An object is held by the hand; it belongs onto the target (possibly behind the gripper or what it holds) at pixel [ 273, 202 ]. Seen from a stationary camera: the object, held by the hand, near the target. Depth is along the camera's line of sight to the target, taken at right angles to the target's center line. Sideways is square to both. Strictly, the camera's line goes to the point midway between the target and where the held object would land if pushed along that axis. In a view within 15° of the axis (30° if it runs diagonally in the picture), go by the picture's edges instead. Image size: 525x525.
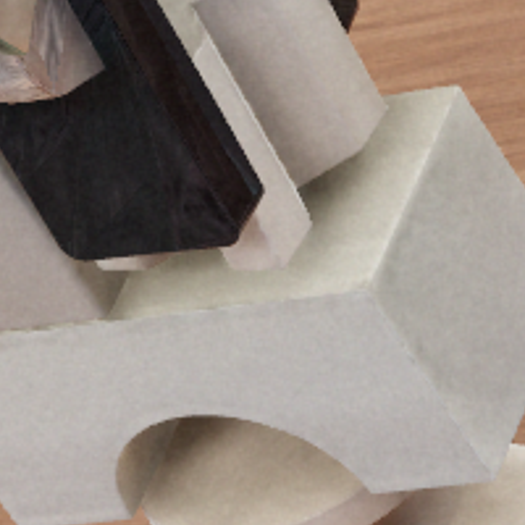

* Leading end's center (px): [243, 189]
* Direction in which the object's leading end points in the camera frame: [0.41, 0.73, 0.54]
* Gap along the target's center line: 5 mm
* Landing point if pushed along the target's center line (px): [266, 222]
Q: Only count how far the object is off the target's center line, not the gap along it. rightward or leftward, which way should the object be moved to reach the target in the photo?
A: rightward
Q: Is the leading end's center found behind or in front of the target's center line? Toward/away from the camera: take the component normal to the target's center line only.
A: In front
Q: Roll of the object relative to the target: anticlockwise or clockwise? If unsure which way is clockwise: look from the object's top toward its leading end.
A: Clockwise
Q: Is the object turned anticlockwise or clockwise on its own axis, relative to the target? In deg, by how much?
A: 6 degrees clockwise
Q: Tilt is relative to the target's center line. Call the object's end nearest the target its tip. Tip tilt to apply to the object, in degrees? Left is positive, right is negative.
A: -3°
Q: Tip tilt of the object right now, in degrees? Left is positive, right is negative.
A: +3°
